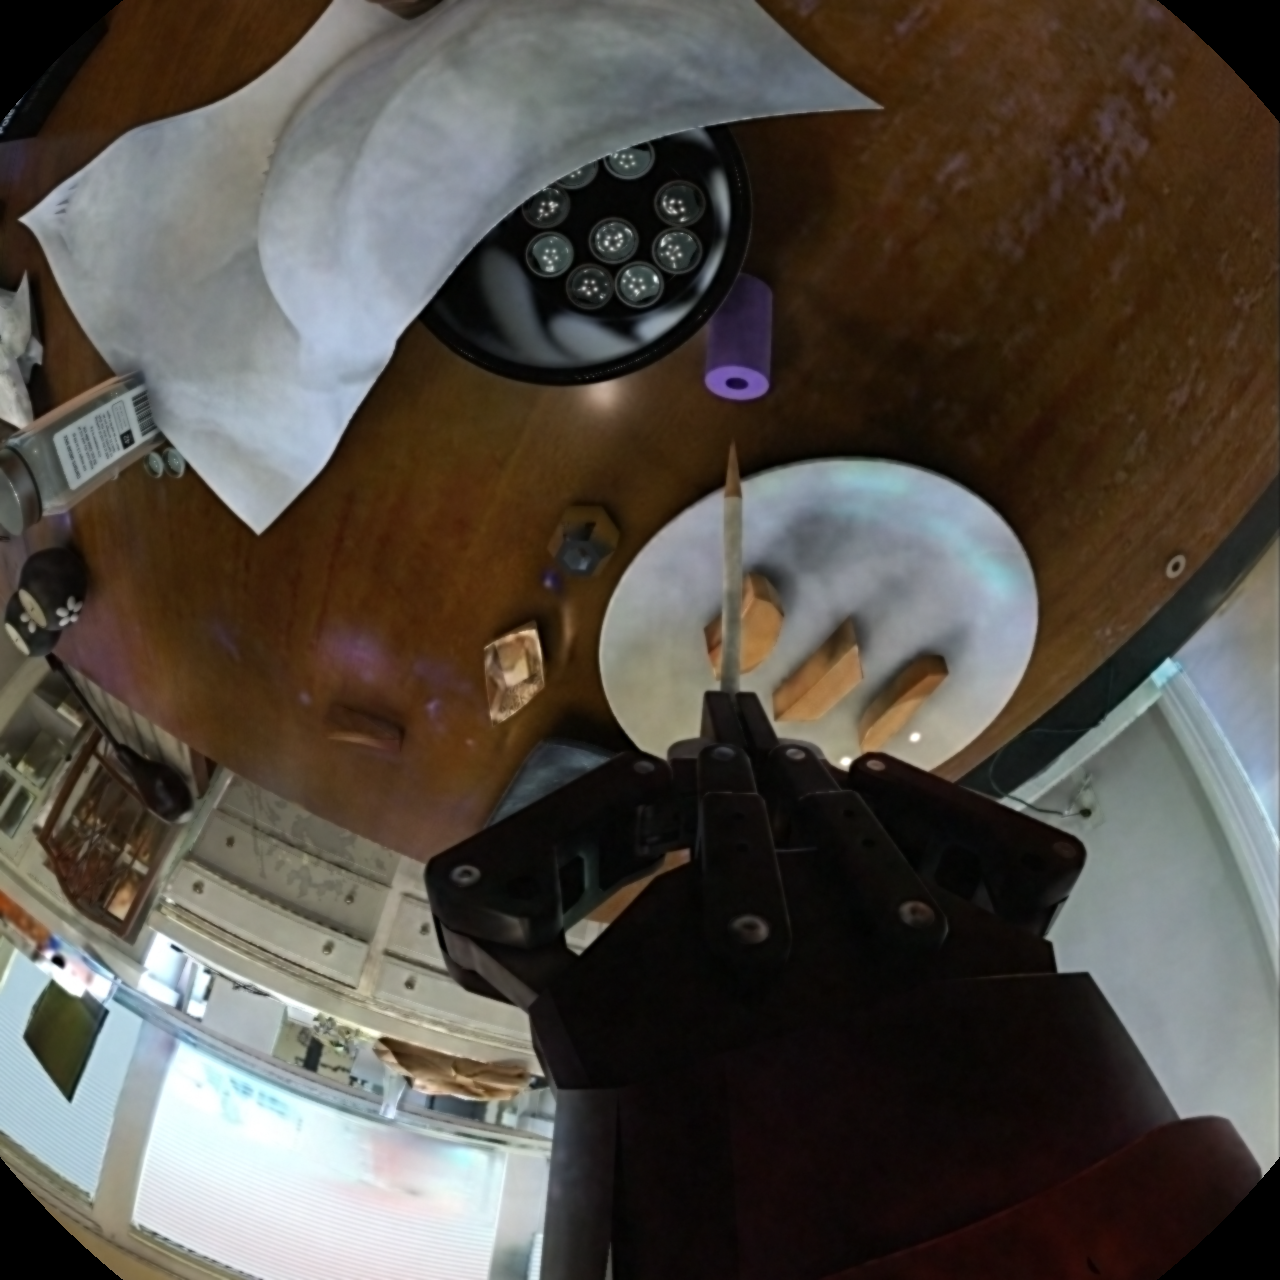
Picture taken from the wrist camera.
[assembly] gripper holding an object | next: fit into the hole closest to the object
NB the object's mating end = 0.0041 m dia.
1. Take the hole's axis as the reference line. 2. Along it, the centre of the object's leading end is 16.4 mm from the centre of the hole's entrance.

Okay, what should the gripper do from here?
Tilt the object's back end 5° left and 3° toward the camera, pivoting on its leading end. Move the object 7.0 mm toward the camera. Then guide it straight in.
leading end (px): (732, 437)
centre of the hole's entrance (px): (736, 383)
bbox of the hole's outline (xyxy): [725, 377, 748, 389]
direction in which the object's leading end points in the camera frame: [0.04, -1.00, 0.05]
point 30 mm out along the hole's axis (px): (730, 467)
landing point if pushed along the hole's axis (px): (735, 394)
